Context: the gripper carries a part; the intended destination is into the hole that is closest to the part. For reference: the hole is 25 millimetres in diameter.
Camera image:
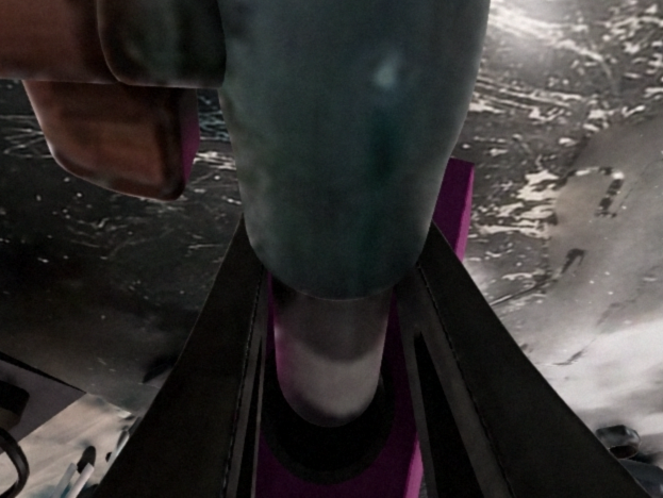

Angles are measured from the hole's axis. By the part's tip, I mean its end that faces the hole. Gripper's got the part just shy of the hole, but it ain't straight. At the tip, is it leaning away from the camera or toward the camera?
Away
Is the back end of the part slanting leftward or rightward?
It slants rightward.
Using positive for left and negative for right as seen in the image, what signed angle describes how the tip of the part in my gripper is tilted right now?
6°
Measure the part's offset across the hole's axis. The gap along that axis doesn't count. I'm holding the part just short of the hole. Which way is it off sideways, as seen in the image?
Right.
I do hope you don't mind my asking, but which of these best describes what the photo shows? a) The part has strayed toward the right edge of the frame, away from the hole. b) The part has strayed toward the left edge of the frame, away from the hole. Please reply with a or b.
a
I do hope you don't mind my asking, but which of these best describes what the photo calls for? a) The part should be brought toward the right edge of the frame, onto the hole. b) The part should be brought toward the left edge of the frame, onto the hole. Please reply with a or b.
b
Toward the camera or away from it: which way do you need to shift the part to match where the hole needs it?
Toward
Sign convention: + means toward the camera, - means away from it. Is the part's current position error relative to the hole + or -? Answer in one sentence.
The error is -.
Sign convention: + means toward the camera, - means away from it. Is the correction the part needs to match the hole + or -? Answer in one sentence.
The correction is +.
